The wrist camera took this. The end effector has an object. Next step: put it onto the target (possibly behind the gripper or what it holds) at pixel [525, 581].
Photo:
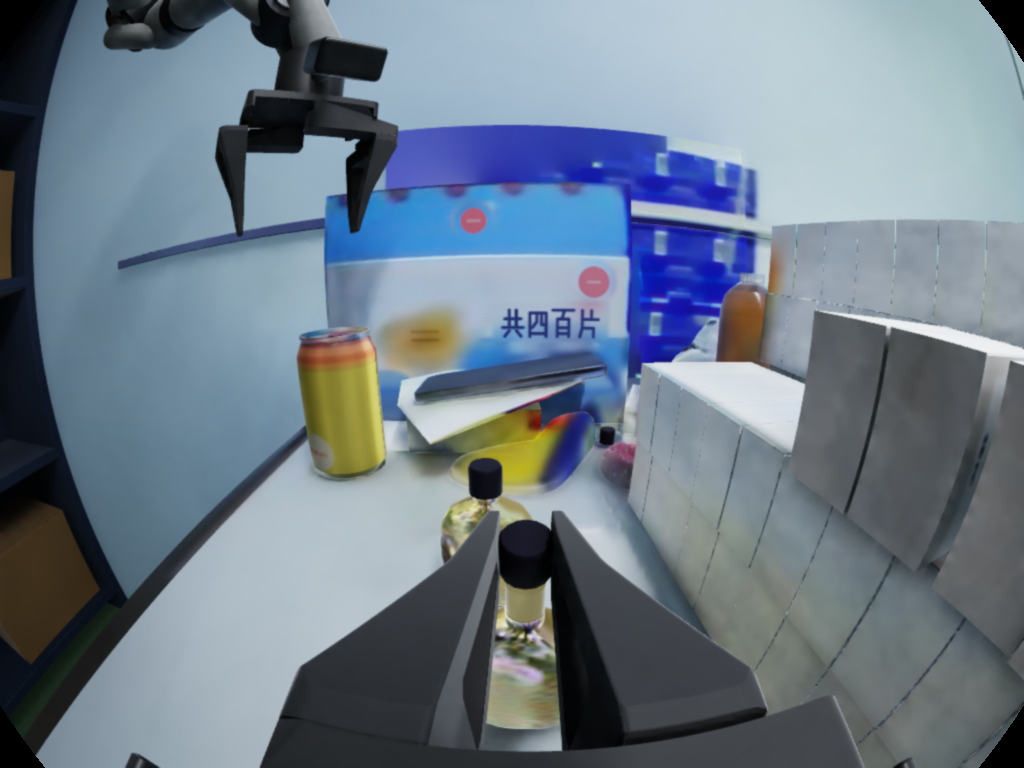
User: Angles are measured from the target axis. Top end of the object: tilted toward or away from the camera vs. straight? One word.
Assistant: toward

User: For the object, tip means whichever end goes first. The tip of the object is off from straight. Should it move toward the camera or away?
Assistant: toward

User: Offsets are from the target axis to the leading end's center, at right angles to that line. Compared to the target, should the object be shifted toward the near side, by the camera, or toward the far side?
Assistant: Toward the near side, 2 mm.

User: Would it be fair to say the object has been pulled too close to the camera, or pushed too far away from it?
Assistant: pushed

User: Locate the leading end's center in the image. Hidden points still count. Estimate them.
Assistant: (525, 569)

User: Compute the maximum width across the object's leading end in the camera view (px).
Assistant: 54 px

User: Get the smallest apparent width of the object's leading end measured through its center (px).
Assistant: 41 px

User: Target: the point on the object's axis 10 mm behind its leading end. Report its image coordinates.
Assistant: (526, 546)

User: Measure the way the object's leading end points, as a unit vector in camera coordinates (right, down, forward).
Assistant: [0.01, 0.89, 0.45]

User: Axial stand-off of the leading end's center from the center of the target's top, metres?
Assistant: 0.003 m

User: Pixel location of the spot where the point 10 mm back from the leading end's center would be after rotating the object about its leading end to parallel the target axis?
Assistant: (526, 542)
